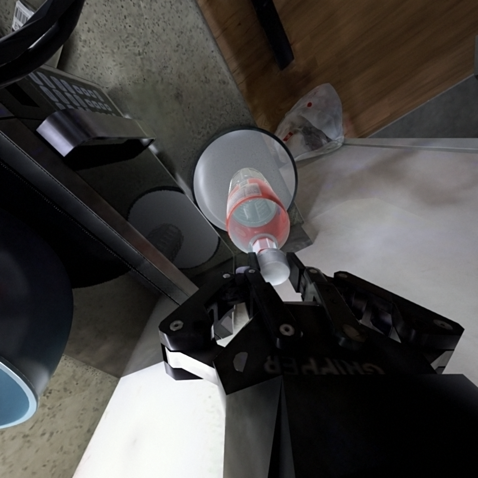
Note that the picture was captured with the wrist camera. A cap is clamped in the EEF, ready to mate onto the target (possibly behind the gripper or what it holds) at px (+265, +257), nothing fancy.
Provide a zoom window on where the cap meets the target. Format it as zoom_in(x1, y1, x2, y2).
zoom_in(240, 220, 340, 320)
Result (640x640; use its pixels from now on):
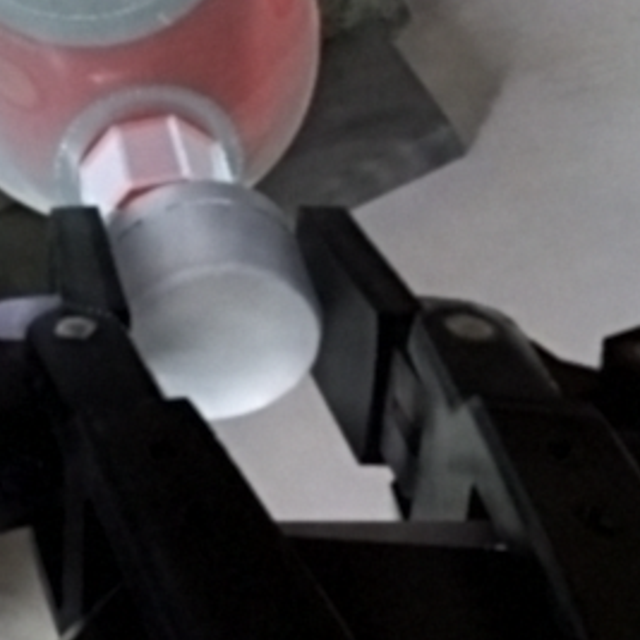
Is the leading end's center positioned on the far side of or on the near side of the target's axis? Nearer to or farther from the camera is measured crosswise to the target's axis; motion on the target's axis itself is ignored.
far side
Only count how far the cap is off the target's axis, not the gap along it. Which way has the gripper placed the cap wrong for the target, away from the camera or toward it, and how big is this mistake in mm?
Away from the camera, 2 mm.
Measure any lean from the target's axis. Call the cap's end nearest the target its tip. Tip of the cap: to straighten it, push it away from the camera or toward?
Away
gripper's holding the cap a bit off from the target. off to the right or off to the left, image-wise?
to the right
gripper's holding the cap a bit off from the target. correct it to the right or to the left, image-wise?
to the left
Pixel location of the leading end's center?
(193, 258)
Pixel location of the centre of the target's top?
(165, 238)
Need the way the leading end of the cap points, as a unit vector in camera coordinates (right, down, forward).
[-0.02, -0.54, 0.84]
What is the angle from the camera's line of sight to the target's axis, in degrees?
38°
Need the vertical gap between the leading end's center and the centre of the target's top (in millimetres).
3 mm
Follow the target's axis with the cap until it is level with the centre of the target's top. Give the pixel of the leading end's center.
(189, 244)
